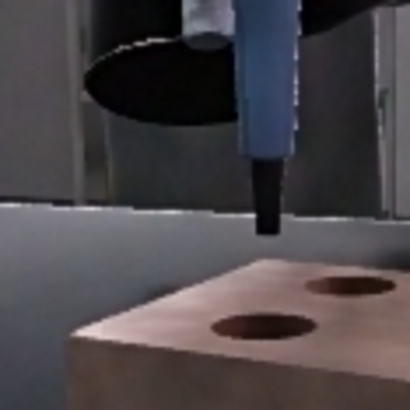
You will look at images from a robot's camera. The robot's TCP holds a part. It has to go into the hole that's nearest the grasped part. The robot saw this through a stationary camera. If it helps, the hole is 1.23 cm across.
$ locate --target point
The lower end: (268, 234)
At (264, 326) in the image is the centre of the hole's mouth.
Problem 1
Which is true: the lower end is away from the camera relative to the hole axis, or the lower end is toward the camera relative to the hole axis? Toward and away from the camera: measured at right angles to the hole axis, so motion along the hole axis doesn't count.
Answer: toward
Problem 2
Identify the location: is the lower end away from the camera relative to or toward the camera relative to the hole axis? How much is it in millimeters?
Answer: 4.4 mm toward
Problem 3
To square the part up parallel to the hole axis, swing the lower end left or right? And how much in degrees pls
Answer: 0°
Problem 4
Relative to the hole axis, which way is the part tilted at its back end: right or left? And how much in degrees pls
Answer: 0°
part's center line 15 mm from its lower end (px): (266, 96)
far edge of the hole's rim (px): (263, 313)
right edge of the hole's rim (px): (317, 325)
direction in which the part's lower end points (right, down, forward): [0.01, 0.99, 0.15]
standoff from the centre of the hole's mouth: 11.4 mm
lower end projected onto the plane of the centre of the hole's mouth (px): (270, 336)
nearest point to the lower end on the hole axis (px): (261, 227)
